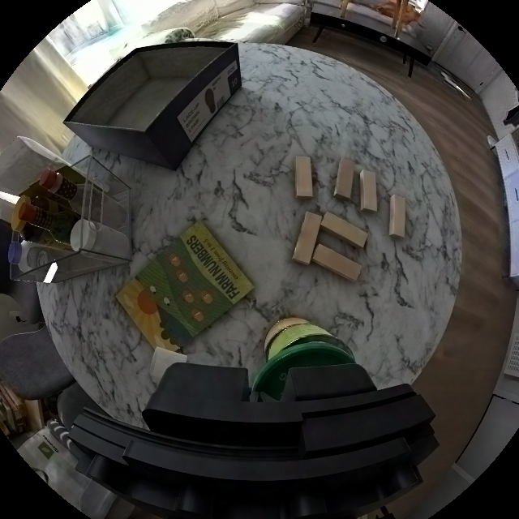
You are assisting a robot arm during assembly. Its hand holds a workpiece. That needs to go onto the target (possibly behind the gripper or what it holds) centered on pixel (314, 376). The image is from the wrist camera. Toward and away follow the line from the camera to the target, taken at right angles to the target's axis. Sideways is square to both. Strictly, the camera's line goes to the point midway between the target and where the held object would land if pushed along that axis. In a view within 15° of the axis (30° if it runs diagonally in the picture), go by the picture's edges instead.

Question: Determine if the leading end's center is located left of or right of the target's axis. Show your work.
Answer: Leading end at [308, 393], target at [314, 376]
Gap along the axis ≈ 32.2 mm
Pushed straight on, it lands at [301, 377]
Its miss has a component of 11.7 px left
Scale that way ≈ 1.09 px/mm
Offset = 11.7 / 1.09 = 10.7 mm
So: left
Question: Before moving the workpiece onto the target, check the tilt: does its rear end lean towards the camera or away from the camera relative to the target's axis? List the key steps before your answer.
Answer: If it were straight, the workpiece would be seen about 31° from end-on
It's seen about 34° from end-on
Its rear end leans 34 - 31 = 3° away from the camera, so its leading end points towards the camera
So: away
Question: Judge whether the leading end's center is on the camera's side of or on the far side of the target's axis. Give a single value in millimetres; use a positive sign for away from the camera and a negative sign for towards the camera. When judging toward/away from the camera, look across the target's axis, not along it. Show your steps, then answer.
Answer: Leading end at [308, 393], target at [314, 376]
Gap along the axis ≈ 32.2 mm
Pushed straight on, it lands at [301, 377]
Its miss has a component of 4.9 px towards the camera
Scale that way ≈ 0.92 px/mm
Offset = 4.9 / 0.92 = 5.3 mm
So: -5.3
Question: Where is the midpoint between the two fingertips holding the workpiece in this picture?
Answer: [258, 395]
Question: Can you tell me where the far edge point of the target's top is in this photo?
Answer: [329, 408]
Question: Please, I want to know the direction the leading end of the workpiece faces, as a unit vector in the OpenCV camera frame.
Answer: [0.00, 0.09, 1.00]
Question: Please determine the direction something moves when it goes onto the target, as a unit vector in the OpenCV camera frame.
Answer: [0.02, 0.14, 0.99]
